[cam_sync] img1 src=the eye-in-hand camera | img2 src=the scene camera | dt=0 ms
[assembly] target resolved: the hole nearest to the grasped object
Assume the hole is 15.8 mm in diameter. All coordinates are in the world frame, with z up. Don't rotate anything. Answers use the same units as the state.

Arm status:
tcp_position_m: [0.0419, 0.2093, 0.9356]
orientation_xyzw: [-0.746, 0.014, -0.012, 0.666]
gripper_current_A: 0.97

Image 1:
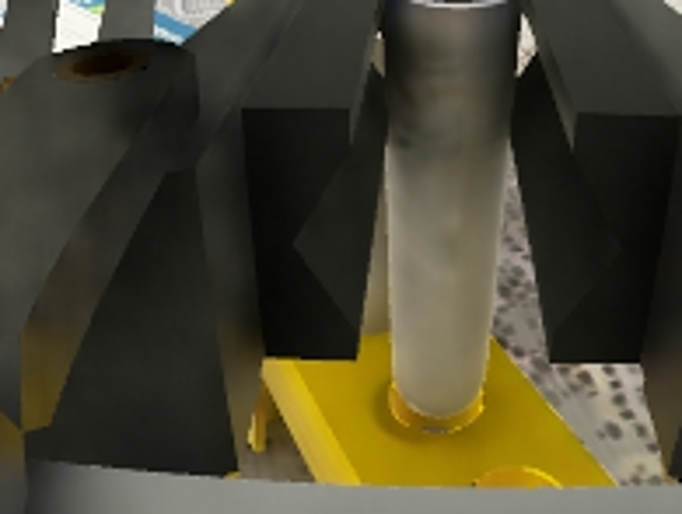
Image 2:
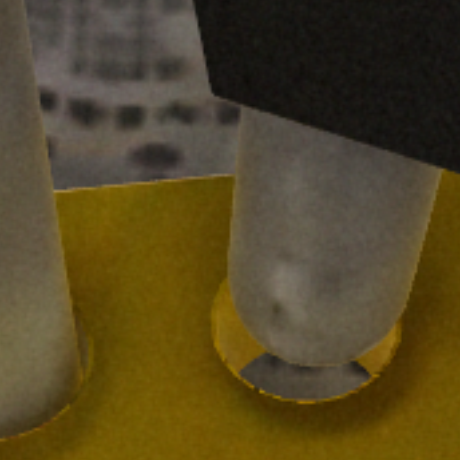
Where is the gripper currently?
[0.0419, 0.2093, 0.9356]

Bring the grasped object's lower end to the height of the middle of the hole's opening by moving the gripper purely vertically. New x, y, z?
[0.0419, 0.2093, 0.9342]

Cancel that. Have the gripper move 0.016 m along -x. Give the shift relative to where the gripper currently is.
[-0.0160, 0.0000, 0.0000]
